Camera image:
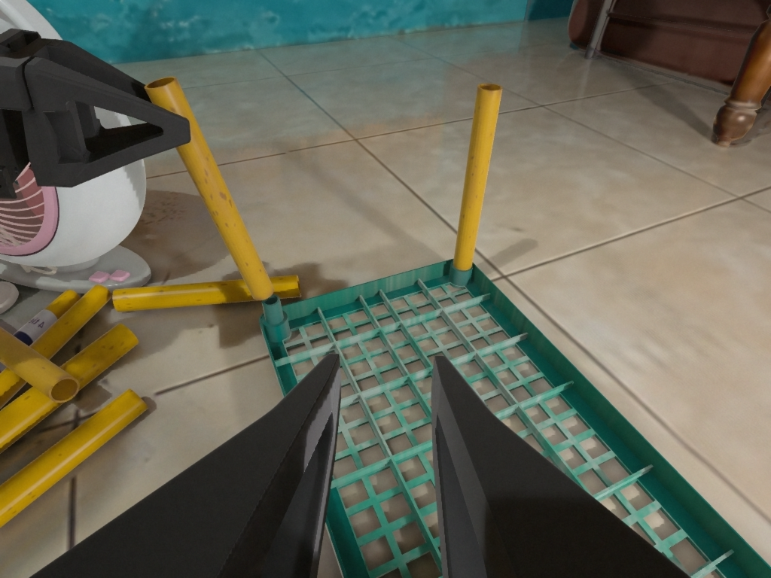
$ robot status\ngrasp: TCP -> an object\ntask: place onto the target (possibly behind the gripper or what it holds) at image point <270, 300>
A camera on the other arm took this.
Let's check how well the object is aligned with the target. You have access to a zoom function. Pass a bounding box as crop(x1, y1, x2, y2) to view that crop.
crop(210, 230, 310, 330)
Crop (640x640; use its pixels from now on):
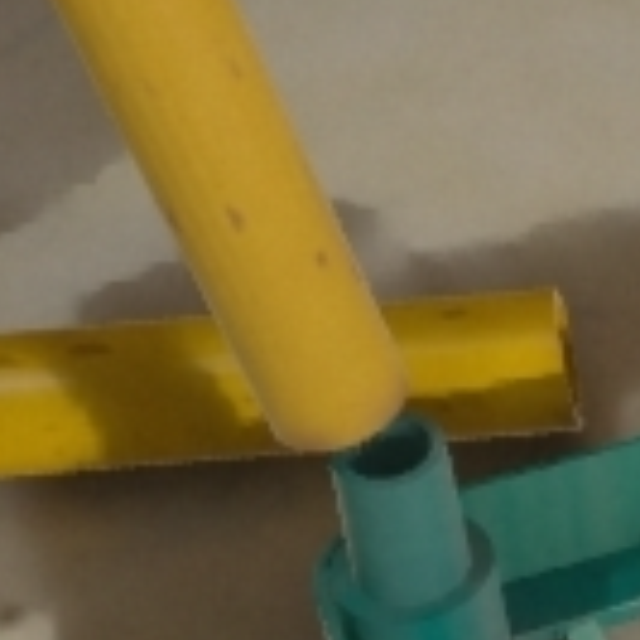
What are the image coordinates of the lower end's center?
[340, 400]
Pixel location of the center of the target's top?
[387, 449]
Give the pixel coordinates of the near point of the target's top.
[395, 486]
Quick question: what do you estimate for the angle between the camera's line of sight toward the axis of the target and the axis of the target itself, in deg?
49 degrees
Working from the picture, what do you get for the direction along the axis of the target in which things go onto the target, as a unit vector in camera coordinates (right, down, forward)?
[-0.01, 0.76, 0.65]
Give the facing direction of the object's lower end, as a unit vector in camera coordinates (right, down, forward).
[0.16, 0.72, 0.68]
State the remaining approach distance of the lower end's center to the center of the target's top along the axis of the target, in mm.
4.8 mm
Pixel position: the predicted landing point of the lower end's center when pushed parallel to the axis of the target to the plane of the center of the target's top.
[345, 427]
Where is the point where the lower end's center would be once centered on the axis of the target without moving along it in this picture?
[381, 422]
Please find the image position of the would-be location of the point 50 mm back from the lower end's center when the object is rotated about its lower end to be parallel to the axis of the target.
[273, 98]
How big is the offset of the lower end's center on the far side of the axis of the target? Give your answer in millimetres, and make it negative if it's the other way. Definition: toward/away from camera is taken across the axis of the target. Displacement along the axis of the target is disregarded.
6.3
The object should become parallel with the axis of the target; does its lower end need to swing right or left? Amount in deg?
Left, 10 degrees
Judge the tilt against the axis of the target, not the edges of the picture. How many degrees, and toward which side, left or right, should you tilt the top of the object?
10 degrees, right
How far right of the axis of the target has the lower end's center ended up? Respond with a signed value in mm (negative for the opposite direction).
-4.8
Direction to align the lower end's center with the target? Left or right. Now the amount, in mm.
Right, 4.8 mm
